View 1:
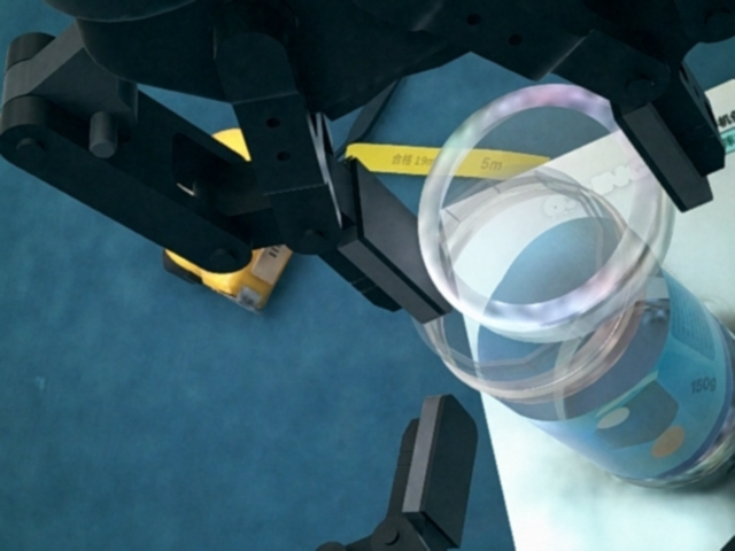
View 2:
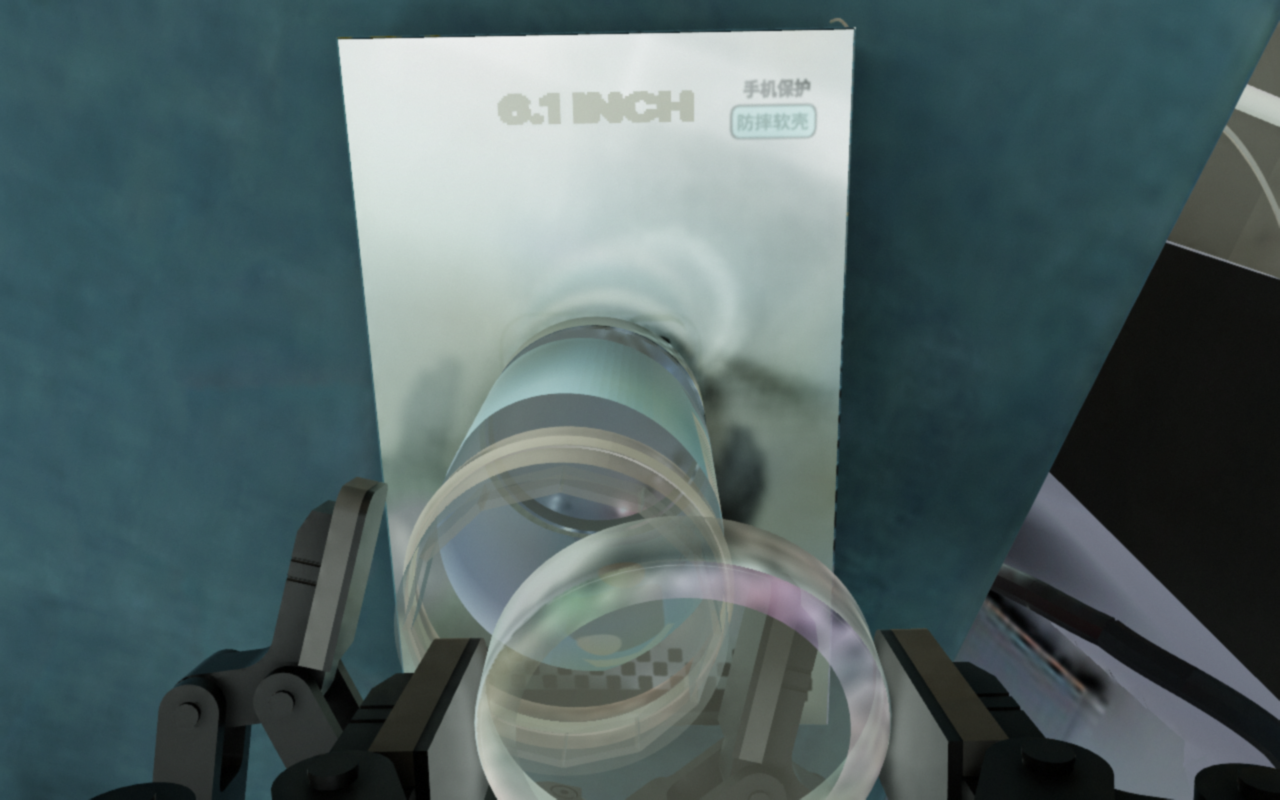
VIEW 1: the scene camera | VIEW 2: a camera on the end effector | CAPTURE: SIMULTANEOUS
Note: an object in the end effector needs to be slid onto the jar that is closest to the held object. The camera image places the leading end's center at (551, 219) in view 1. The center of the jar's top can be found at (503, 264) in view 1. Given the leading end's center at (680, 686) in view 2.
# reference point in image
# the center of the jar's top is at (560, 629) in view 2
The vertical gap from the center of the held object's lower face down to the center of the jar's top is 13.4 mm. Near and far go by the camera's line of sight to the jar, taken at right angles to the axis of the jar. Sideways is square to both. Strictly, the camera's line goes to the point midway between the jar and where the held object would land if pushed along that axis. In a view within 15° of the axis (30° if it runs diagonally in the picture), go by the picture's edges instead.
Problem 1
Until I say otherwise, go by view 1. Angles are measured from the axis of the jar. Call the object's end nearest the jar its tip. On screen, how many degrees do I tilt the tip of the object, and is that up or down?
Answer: 2°, down
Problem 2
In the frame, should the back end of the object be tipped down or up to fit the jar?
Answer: up
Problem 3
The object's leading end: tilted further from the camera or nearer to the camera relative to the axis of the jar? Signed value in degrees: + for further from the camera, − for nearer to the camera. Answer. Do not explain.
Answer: 5
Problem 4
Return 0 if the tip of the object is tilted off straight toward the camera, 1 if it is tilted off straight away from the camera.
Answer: 1
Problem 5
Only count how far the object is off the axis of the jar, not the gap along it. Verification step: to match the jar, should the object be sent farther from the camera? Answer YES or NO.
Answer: YES
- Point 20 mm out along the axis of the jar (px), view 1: (464, 233)
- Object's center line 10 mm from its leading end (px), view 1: (534, 205)
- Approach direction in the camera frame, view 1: [0.51, 0.34, 0.79]
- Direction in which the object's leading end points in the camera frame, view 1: [0.48, 0.26, 0.84]
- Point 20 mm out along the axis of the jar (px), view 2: (548, 704)
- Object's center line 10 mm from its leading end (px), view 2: (683, 735)
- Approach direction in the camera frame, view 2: [0.01, -0.30, 0.95]
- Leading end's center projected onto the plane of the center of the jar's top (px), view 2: (678, 637)
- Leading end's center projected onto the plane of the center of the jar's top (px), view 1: (575, 241)
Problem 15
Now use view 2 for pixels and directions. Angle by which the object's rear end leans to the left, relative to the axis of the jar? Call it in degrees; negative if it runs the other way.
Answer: -1
